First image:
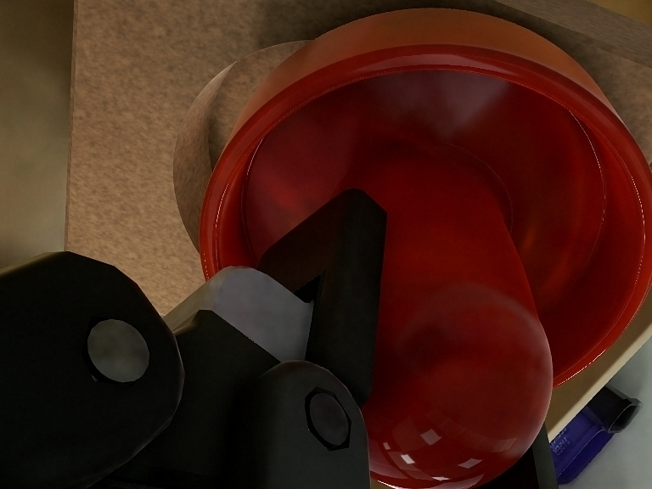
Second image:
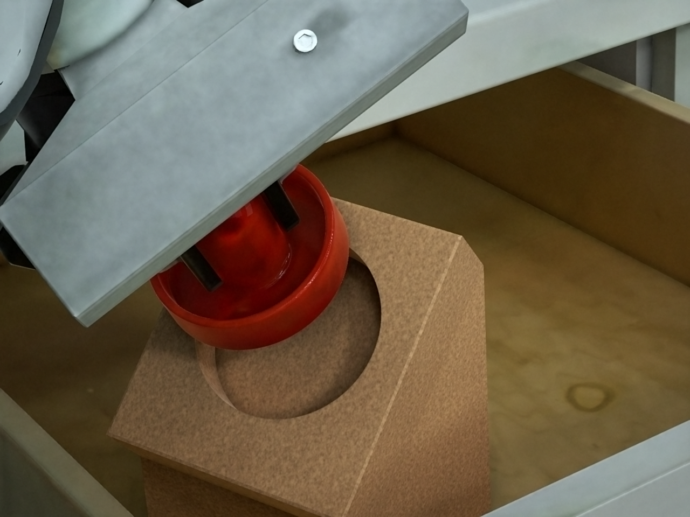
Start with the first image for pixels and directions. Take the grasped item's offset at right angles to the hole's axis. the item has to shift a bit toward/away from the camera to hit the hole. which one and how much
away, 15.1 mm

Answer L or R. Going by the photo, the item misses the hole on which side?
R

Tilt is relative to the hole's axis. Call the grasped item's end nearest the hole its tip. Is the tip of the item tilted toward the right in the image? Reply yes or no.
no

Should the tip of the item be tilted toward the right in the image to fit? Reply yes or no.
yes
